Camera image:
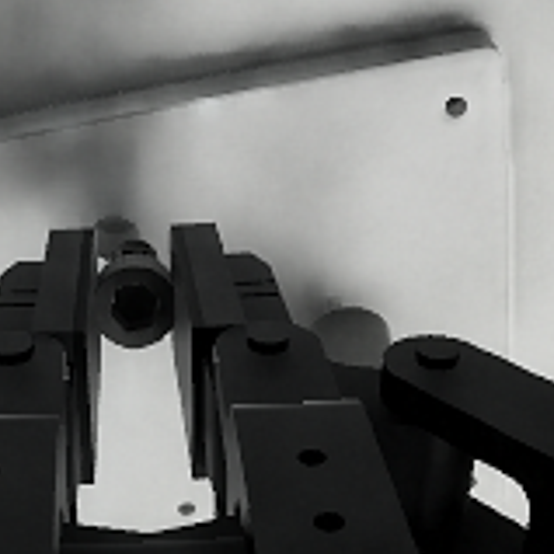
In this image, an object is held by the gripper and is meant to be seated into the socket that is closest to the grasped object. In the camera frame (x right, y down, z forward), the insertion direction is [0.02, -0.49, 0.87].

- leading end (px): (134, 262)
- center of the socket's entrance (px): (114, 239)
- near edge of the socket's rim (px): (114, 217)
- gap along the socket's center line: 4 mm
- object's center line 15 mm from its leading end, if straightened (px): (134, 313)
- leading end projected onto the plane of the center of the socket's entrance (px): (134, 249)
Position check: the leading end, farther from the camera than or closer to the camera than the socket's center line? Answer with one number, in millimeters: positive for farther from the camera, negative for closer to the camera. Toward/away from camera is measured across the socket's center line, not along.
2
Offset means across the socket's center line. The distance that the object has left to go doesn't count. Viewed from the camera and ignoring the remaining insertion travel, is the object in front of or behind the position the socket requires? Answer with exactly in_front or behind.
behind
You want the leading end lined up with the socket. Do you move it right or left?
left
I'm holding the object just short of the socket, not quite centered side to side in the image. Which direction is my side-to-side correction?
Leftward.
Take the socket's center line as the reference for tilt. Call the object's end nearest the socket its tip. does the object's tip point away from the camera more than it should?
yes
